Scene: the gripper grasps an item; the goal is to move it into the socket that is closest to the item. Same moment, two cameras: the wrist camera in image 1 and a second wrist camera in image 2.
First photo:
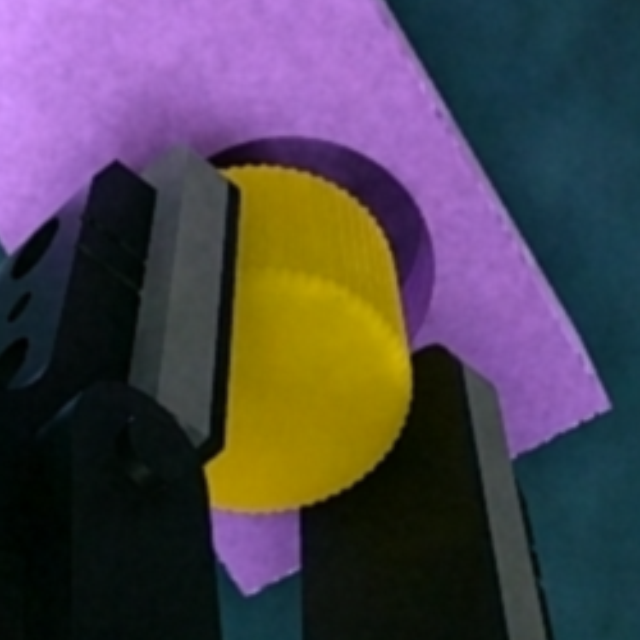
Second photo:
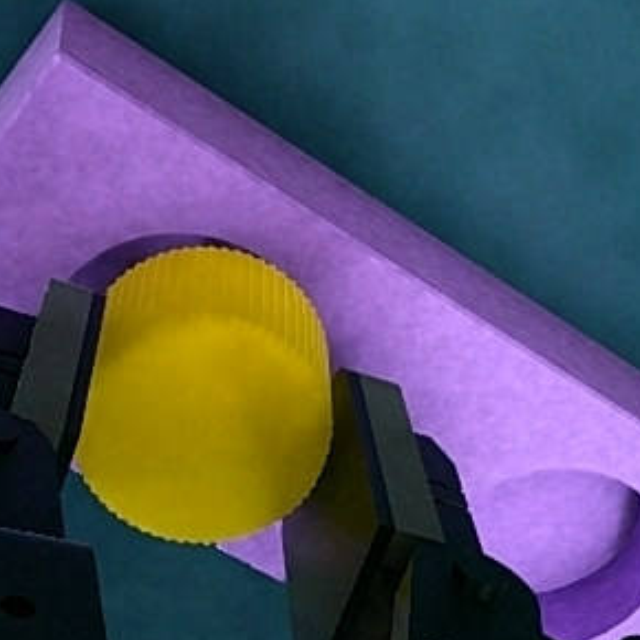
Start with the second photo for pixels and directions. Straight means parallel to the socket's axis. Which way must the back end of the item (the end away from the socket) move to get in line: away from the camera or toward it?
Away from the camera
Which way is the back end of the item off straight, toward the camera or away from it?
Toward the camera, by 8°.
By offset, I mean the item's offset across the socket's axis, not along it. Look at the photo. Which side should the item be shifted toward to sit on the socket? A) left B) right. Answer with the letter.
A
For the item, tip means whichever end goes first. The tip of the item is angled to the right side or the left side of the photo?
It is angled to the right side.
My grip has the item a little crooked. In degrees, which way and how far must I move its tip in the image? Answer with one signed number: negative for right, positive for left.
3°
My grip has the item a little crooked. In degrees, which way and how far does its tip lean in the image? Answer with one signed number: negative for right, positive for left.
-3°
